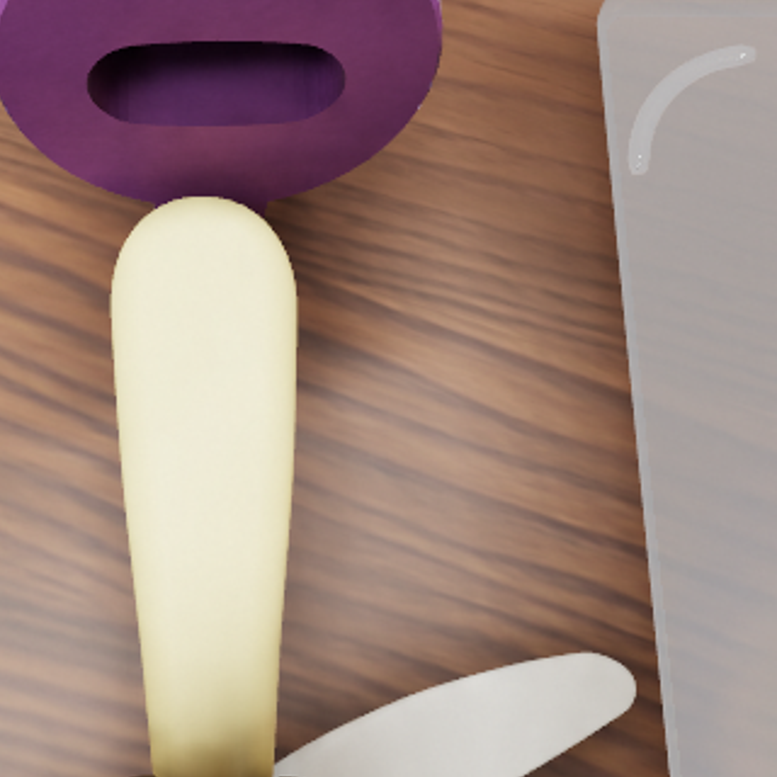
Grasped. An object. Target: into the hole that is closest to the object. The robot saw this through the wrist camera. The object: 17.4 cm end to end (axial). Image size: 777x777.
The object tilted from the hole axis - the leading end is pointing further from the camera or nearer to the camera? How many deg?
Nearer, 5 degrees

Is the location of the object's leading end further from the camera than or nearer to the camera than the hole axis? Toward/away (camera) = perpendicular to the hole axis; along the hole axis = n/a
Further

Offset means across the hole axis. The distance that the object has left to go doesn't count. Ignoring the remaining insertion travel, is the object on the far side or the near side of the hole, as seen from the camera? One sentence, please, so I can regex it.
It is on the far side.

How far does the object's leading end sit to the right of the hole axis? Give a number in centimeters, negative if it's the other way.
-0.23

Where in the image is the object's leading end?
(201, 200)

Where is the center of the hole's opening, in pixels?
(216, 86)

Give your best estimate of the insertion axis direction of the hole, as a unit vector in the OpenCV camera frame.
[-0.04, -0.98, 0.21]

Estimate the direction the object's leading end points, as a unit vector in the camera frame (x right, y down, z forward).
[-0.03, -0.99, 0.12]

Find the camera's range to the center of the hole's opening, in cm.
10.3 cm

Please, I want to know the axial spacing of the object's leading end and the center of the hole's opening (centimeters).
0.22 cm

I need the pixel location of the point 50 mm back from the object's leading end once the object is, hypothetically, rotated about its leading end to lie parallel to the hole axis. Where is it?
(216, 606)

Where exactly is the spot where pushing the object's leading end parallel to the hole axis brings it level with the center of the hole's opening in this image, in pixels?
(200, 184)

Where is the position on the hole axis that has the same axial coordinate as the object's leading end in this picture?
(217, 105)
